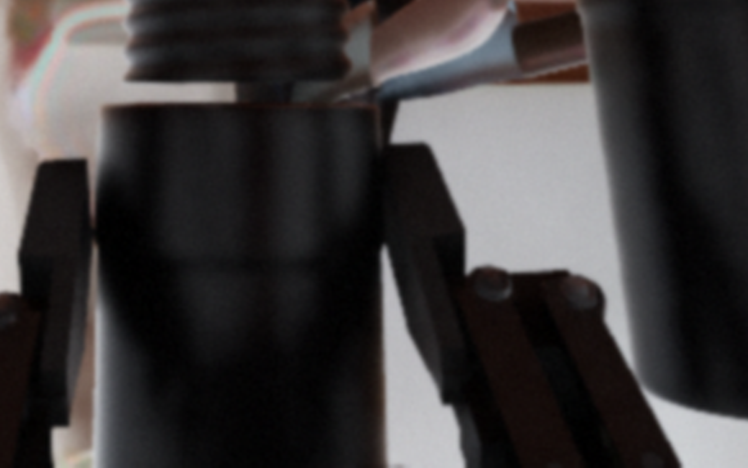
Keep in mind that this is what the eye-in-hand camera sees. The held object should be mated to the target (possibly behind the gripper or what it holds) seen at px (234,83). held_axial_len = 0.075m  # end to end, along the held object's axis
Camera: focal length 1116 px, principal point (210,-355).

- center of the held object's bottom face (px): (238,104)
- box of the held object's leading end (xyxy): [99, 102, 378, 106]
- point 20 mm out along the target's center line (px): (237,229)
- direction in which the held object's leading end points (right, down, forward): [0.00, -0.93, 0.37]
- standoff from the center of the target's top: 3.0 mm
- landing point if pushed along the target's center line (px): (238,83)
